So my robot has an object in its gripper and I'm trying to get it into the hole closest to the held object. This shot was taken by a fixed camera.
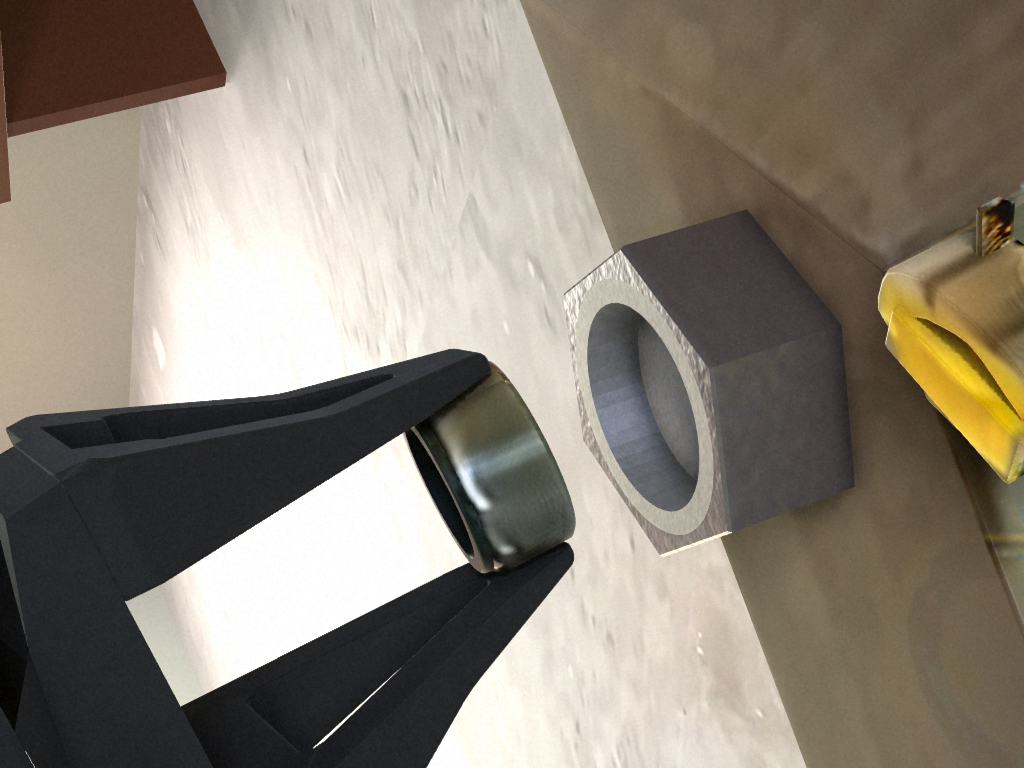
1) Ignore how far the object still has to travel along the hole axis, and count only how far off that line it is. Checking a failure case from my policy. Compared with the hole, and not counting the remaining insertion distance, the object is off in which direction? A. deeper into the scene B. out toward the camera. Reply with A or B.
A
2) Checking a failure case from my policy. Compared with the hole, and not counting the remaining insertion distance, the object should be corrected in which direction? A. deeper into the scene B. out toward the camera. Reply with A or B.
B
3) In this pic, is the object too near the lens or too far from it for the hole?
Too far
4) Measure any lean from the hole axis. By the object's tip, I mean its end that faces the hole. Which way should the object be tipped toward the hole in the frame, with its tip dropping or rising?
dropping
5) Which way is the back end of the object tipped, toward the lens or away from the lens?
Away from the lens
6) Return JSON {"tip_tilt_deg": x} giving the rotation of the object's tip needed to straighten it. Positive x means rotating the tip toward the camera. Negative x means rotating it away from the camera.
{"tip_tilt_deg": -11}
